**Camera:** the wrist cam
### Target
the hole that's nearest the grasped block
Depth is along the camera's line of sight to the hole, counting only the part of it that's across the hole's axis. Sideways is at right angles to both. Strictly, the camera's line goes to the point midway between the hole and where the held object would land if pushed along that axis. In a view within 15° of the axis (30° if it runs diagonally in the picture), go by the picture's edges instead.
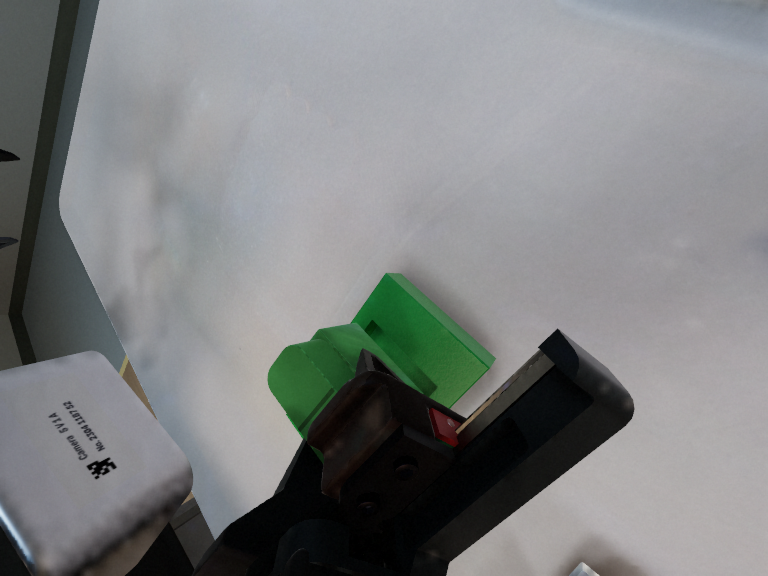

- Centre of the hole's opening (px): (389,367)
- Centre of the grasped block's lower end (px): (374,375)
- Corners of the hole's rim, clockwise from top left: (372,319), (438,387), (408,418), (349,350)
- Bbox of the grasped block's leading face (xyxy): [329, 321, 428, 433]
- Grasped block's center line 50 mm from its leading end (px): (325,404)
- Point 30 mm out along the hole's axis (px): (366,380)
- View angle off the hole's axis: 32°
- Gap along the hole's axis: 25.7 mm
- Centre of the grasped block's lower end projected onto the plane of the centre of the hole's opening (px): (394,365)
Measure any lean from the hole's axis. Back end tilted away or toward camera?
toward
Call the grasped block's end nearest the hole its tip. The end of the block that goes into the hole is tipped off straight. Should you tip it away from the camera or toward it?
toward
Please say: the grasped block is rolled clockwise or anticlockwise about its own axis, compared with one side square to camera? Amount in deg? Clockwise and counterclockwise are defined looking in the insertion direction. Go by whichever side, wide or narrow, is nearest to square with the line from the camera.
Anticlockwise, 16°
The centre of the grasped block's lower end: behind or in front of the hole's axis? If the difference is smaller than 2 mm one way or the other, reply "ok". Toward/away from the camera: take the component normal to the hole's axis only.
In front
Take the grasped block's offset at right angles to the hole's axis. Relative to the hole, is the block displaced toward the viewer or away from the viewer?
Toward the viewer
